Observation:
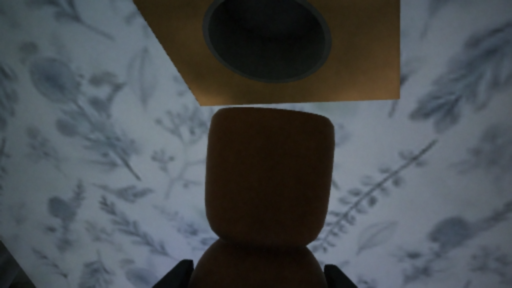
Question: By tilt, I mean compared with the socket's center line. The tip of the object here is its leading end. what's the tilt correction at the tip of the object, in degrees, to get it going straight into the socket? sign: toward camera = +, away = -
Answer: -28°
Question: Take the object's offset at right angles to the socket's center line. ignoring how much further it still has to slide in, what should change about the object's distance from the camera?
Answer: make it closer
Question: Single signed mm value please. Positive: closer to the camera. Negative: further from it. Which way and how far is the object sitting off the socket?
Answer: -1.0
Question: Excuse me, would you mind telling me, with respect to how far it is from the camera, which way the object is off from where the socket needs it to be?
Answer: Too far from the camera
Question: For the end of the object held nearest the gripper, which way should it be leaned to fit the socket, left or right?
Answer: left
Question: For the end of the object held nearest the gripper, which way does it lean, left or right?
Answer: right
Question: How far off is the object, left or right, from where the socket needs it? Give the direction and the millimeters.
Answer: 6.0 mm right
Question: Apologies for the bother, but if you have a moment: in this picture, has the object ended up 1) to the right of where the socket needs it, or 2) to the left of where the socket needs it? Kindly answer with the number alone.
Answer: 1
